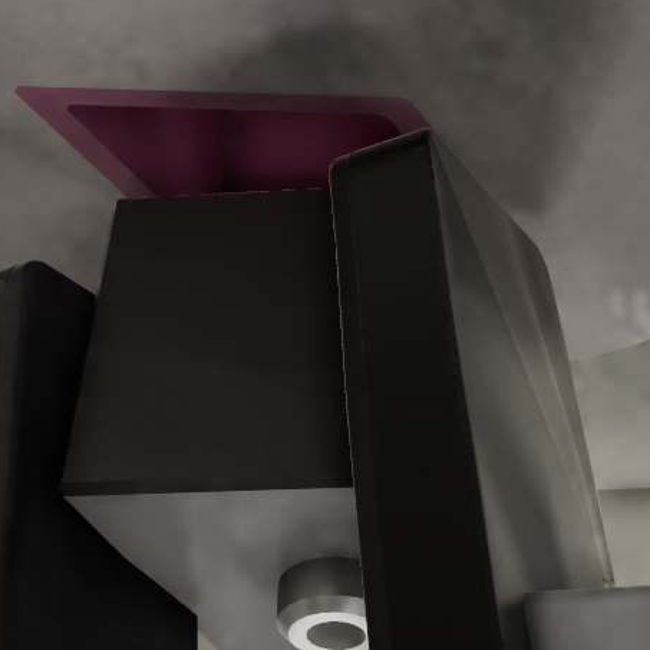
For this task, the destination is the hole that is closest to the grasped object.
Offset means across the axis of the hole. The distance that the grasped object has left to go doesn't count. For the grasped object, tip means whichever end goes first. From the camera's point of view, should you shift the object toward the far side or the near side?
The near side

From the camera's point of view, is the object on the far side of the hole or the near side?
The far side

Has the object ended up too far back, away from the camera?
Yes

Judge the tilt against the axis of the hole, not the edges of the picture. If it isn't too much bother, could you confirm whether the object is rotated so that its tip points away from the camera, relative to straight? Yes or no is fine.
Yes

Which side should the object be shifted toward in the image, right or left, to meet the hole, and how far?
Left, 4.5 mm

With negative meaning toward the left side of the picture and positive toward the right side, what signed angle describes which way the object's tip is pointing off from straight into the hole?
-4°

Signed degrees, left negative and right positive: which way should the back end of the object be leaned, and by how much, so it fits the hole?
-4°
